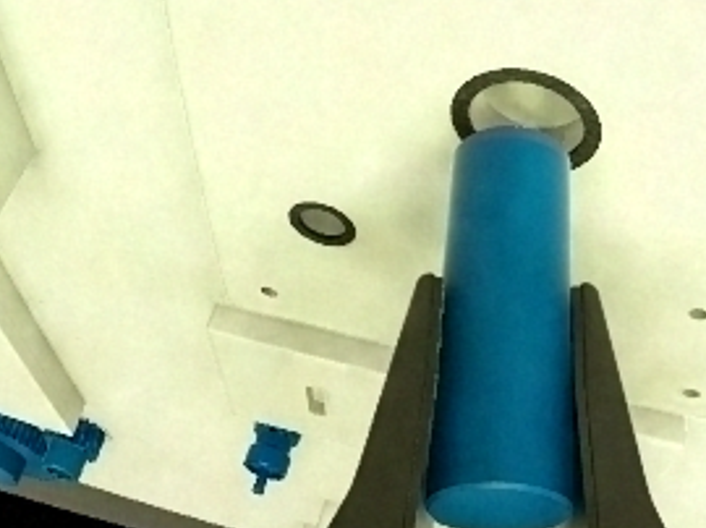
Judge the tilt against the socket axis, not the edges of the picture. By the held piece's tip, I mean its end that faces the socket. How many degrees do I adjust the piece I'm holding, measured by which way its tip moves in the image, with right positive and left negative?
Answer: 10°
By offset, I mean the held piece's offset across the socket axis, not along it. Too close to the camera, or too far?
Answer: Too close.
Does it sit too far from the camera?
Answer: No.
